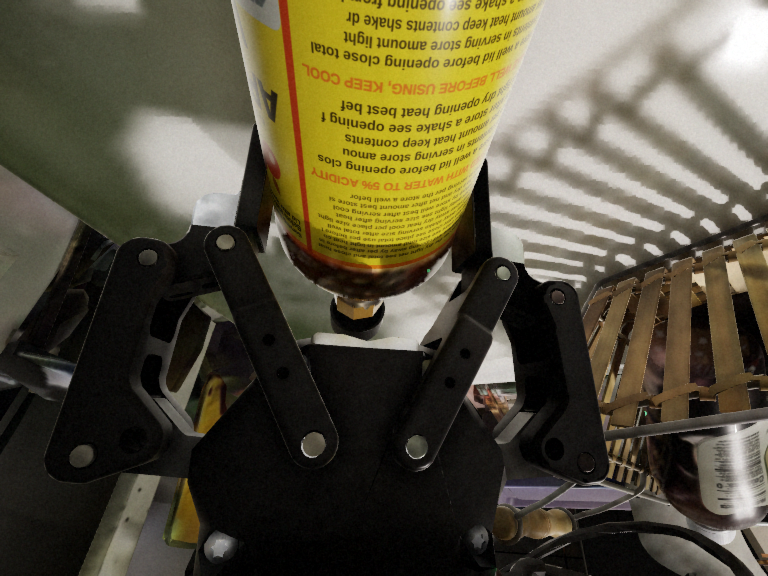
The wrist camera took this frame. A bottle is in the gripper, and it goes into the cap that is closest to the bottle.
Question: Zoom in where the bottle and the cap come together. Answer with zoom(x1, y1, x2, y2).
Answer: zoom(310, 190, 490, 370)
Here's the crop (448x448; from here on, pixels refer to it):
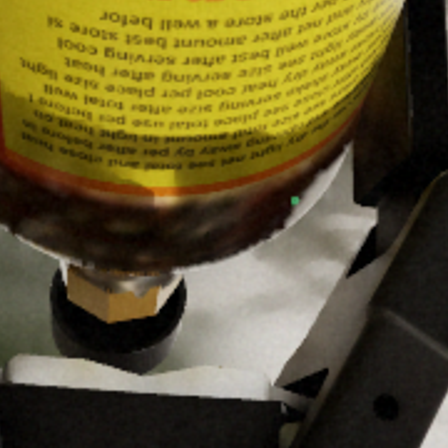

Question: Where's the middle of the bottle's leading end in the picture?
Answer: [119, 270]

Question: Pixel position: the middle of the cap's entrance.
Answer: [118, 292]

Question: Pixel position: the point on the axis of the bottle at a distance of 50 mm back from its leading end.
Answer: [131, 117]

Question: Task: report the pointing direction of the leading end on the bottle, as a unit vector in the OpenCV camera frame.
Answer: [-0.10, 0.54, 0.84]

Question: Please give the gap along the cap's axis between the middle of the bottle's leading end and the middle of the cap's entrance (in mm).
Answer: 11.9 mm

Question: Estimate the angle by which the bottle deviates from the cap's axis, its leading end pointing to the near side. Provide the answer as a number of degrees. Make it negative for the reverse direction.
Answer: 0

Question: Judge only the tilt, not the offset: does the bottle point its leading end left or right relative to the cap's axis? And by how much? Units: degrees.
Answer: Right, 1°

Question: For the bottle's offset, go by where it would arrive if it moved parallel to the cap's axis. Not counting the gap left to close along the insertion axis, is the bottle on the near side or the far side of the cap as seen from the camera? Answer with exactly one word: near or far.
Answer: near

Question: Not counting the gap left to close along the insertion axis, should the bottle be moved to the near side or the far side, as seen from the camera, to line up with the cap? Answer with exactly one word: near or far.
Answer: far
